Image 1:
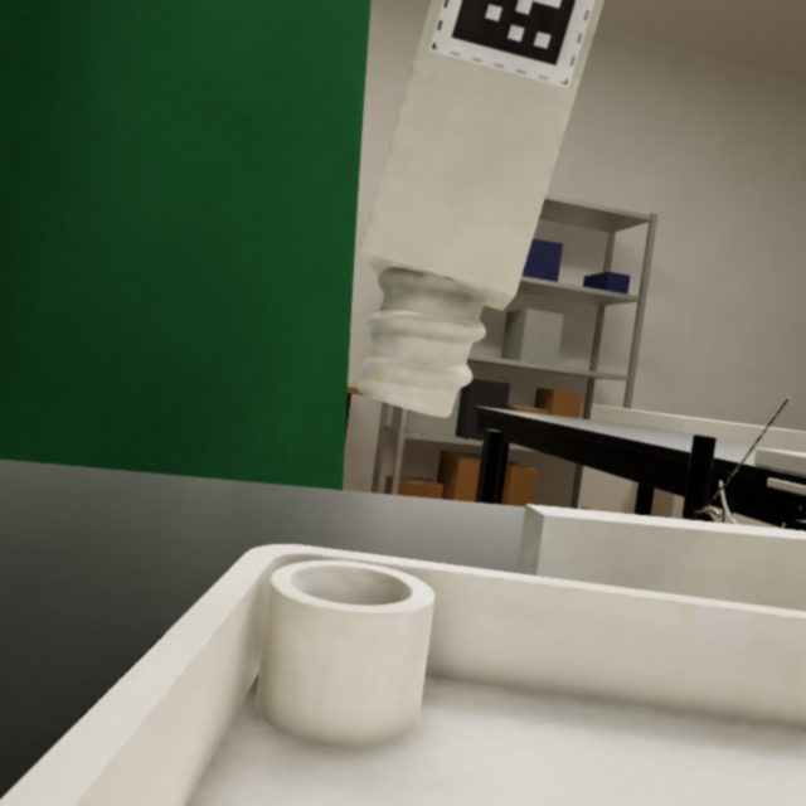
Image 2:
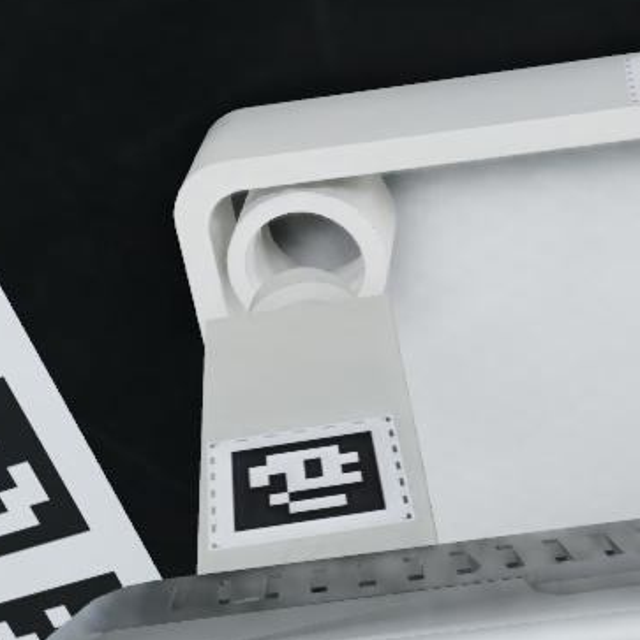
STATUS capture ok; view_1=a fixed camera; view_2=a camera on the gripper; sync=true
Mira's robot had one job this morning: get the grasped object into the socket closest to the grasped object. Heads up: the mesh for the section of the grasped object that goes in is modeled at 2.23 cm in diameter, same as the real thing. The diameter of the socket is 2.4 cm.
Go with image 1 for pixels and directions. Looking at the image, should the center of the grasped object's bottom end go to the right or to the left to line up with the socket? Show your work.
Leading end at (402, 404), socket at (351, 583)
Gap along the axis ≈ 36.4 mm
Pushed straight in, it lands at (381, 577)
Its miss has a component of 28.5 px to the right
Scale that way ≈ 4.89 px/mm
Offset = 28.5 / 4.89 = 5.8 mm
So: left

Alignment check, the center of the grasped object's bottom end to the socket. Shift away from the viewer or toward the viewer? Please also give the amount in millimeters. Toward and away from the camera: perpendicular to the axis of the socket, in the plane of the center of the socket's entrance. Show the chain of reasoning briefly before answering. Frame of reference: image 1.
Image 1: leading end at (402, 404), socket at (351, 583)
Image 2: leading end at (303, 315), socket at (304, 267)
Let g be the gap along the axis, d the offset away from image 1's camera, and s the offset to the right in image 1
s ≈ 5.8 mm
In image 1 it looks 36.8 mm out along the axis: 0.96 g + 0.29 d - 0.01 s = 36.8
In image 2 it looks 8.5 mm out along the axis: 0.45 g - 0.8 d - 0.4 s = 8.5
Solving: g = 36.3 mm, d = 6.9 mm
So: 6.9 mm toward

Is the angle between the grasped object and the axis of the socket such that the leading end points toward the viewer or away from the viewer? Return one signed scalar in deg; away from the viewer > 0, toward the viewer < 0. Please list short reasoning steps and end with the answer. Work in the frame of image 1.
If it were straight, the grasped object would be seen about 88° from end-on
It's seen about 86° from end-on
Its back end leans 88 - 86 = 2° toward the viewer, so its leading end points away from the viewer
So: 2

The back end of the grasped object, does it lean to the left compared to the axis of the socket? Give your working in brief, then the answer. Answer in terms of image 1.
Leading end at (402, 404)
50 mm back along its center line: (471, 169)
If it were straight, that would be at (433, 162)
The difference has a component of 38.3 px to the right
At about 4.9 px/mm, that's 38.3 / 4.9 = 7.8 mm
Its back end leans asin(7.8 / 50) = 9° that way, so its leading end points to the left
So: no
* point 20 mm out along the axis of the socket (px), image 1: (363, 484)
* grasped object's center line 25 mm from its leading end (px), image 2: (309, 383)
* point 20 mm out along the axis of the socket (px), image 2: (292, 312)
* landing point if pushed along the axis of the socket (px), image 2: (325, 232)

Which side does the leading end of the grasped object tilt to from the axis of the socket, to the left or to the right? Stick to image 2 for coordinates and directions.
left

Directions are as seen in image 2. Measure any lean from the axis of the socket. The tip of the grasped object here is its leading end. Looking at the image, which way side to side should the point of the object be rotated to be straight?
Right

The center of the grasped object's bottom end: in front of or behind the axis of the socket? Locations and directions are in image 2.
in front
